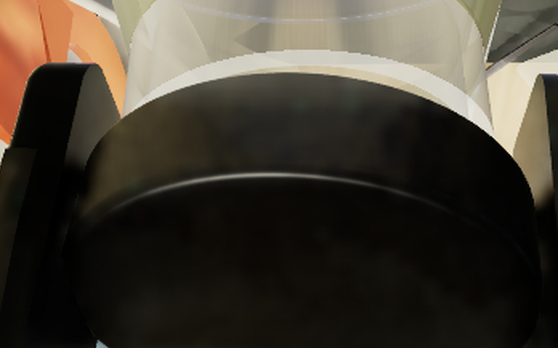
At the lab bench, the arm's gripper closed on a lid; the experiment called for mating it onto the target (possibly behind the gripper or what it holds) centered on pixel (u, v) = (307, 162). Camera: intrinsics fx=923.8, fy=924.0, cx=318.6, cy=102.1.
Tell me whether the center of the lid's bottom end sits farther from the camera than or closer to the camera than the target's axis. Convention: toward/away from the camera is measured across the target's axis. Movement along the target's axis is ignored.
farther
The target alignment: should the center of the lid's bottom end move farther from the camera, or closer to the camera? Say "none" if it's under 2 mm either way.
closer
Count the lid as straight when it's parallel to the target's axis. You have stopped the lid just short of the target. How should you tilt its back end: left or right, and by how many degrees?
Right, 4°
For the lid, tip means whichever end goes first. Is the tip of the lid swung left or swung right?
It's swung right.
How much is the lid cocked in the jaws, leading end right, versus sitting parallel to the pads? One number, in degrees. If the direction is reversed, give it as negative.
0
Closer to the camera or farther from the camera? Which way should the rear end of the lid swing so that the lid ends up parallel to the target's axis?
farther
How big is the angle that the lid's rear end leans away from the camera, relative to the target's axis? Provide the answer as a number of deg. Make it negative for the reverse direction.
-7
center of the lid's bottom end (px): x=306, y=222
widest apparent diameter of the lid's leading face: 453 px
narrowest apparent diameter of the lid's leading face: 256 px
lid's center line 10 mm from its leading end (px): x=300, y=302
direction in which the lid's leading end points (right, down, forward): [0.06, -0.75, 0.66]
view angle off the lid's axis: 56°
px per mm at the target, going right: 9.3
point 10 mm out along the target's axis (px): x=307, y=247
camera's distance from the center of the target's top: 10.0 cm
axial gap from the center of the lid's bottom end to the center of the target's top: 4 mm
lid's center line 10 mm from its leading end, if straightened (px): x=306, y=308
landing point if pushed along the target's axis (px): x=306, y=192
